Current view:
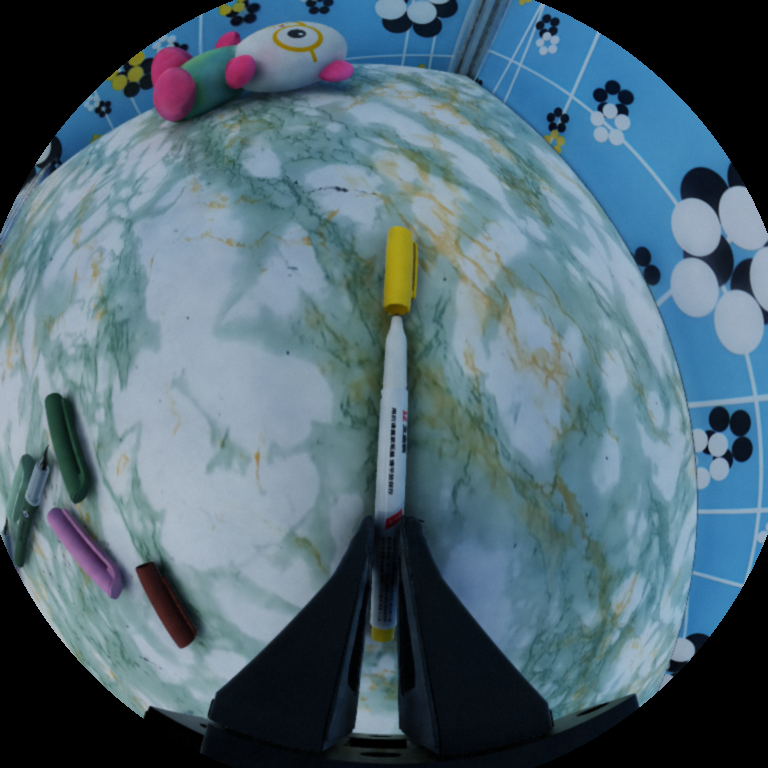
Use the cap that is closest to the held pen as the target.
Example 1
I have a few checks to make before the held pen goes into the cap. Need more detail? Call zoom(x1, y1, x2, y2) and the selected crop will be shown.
zoom(330, 280, 440, 390)
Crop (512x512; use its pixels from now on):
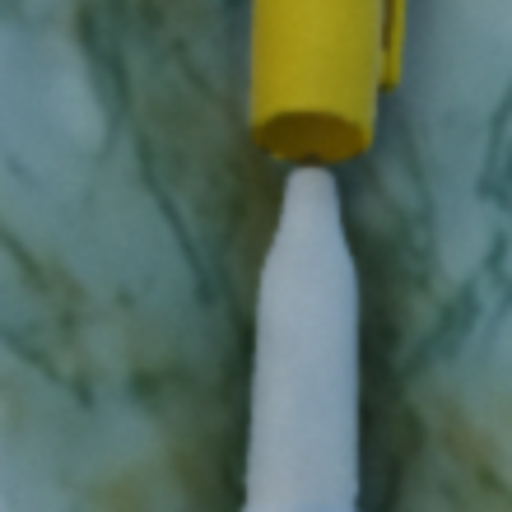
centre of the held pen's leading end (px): (312, 154)
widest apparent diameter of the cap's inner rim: 108 px
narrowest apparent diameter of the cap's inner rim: 50 px
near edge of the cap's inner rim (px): (312, 112)
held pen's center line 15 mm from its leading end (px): (307, 311)
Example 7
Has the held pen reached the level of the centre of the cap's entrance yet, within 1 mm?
yes
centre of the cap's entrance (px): (311, 138)
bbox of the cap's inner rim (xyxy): [257, 112, 365, 161]
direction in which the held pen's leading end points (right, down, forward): [0.04, -0.97, 0.25]
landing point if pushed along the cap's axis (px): (312, 148)
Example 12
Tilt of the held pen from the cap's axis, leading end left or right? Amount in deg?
1° left
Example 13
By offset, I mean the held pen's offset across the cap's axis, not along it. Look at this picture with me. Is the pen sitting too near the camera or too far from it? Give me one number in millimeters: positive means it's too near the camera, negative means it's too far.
-2.0 mm
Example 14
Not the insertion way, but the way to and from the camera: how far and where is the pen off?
2.0 mm too far from the camera
